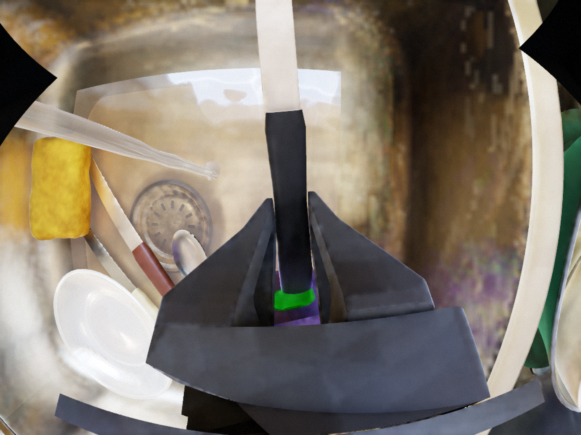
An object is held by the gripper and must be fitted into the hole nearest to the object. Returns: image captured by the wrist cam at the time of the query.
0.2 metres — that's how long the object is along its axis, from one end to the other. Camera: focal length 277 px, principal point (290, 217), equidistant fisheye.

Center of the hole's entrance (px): (292, 297)
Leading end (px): (296, 290)
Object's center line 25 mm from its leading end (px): (294, 255)
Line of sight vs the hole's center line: 45°
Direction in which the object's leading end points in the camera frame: [0.06, 0.86, 0.51]
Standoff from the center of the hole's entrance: 1.8 mm
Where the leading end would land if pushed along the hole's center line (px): (297, 292)
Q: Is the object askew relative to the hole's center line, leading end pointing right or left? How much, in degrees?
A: 5° left
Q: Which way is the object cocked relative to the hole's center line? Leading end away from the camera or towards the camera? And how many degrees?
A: 2° away
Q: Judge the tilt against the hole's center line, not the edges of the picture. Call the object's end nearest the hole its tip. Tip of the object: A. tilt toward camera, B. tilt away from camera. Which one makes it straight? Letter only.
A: A
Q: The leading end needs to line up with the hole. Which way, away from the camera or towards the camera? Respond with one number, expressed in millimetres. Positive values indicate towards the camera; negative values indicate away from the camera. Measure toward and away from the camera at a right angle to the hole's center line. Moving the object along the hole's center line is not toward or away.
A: 3.2
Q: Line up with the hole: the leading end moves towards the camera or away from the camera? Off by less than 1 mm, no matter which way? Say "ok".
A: Towards
